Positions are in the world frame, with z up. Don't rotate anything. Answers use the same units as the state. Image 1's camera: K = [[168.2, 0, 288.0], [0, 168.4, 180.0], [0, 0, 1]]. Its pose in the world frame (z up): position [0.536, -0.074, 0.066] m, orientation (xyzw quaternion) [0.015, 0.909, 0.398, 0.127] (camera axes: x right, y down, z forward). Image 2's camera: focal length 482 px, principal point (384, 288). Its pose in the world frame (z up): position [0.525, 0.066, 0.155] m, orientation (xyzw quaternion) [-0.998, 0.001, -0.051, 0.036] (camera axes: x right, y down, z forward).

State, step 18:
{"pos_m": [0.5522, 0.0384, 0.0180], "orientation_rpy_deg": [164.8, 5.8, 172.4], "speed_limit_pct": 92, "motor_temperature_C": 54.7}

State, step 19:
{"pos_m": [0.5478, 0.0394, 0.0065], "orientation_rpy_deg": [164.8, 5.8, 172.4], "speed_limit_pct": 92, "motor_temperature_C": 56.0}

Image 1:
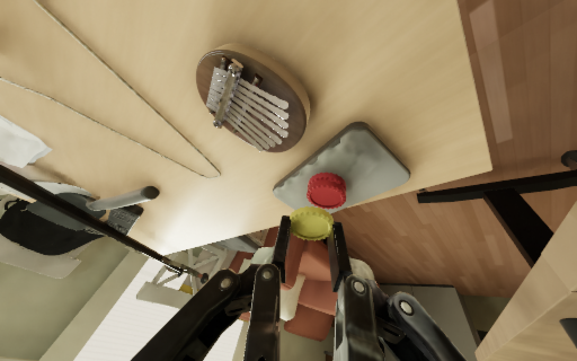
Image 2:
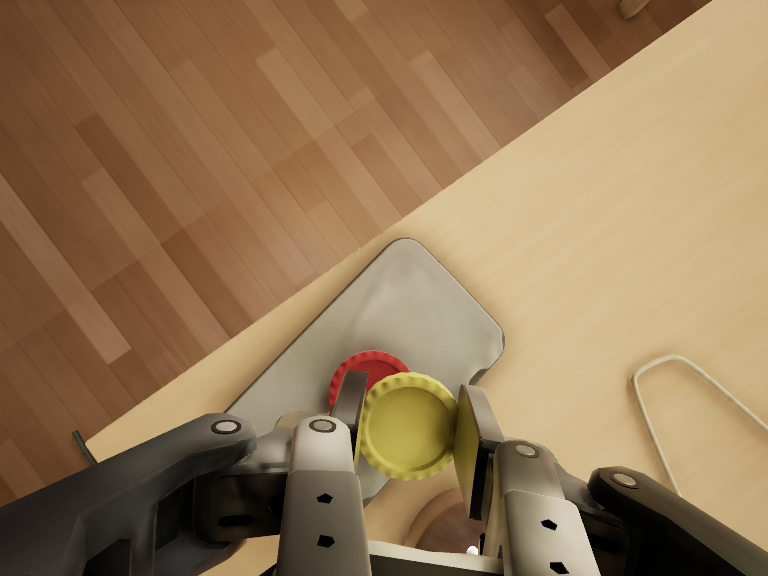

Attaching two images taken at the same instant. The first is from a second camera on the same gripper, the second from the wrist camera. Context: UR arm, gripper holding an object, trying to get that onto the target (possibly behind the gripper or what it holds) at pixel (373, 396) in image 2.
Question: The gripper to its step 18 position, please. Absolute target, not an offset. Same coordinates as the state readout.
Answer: [0.5522, 0.0384, 0.0180]
